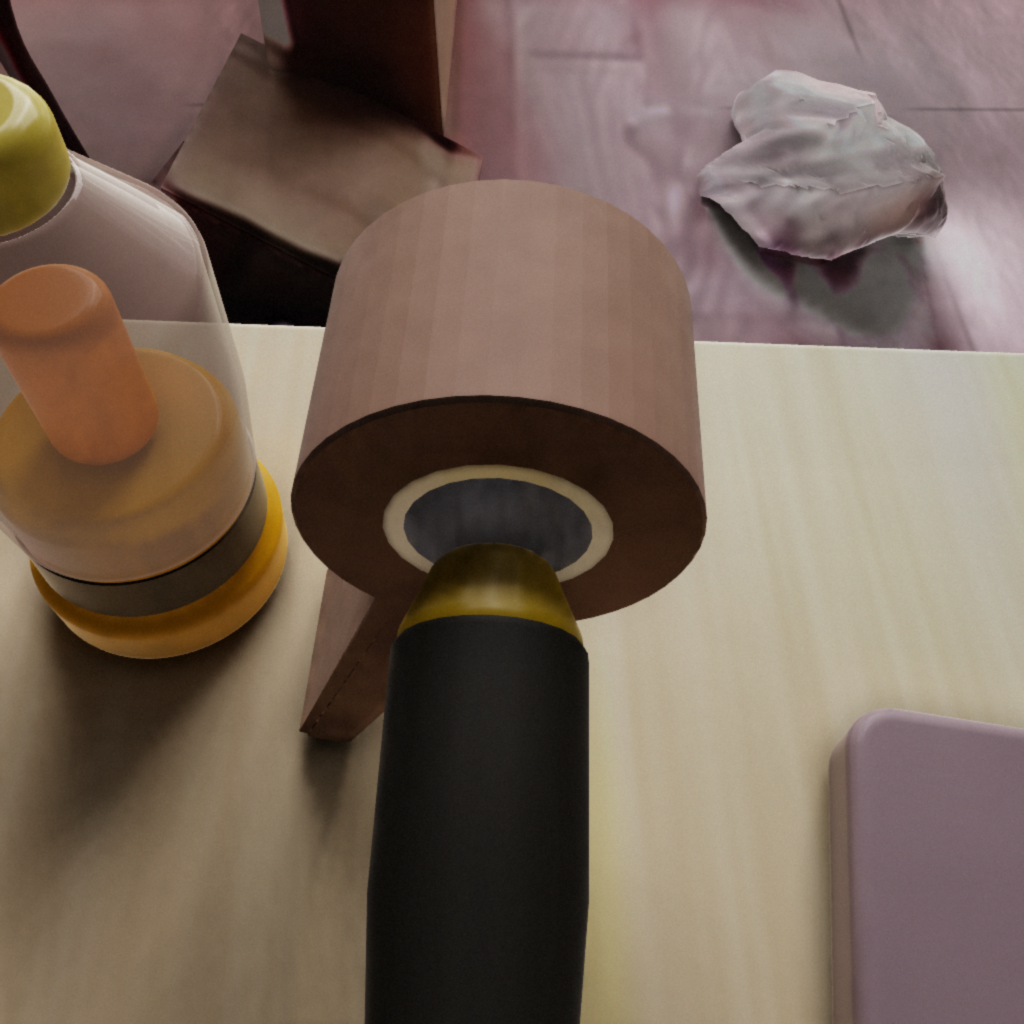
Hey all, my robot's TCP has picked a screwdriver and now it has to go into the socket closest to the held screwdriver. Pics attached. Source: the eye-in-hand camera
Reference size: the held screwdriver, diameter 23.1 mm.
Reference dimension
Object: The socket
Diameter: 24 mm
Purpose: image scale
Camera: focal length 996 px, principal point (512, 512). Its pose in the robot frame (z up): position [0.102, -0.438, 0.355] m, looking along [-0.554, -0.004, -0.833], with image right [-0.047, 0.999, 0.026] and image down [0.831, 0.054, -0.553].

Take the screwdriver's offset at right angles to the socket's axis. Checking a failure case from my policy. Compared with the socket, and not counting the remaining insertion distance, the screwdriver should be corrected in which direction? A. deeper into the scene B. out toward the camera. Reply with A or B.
A
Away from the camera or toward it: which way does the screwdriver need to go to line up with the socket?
away
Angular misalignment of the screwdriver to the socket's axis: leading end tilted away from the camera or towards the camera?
towards
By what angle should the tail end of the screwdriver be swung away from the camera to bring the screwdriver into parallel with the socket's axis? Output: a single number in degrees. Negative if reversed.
-7
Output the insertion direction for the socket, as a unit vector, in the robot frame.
[-1.00, 0.00, 0.00]
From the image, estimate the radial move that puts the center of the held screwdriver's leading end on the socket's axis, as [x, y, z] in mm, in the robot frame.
[0.0, 0.2, -2.9]
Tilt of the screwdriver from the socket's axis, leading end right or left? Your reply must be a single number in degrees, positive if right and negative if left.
-1
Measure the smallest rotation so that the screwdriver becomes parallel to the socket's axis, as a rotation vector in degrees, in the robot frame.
[0, -7, -1]
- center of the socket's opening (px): (497, 533)
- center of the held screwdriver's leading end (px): (494, 556)
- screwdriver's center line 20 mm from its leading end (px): (486, 717)
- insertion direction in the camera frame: [0.05, -0.83, 0.55]
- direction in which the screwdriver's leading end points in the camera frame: [0.04, -0.89, 0.45]
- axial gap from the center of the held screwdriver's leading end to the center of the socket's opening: 5.3 mm
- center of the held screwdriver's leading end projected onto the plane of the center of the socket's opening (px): (496, 520)
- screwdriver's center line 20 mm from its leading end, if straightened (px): (484, 710)
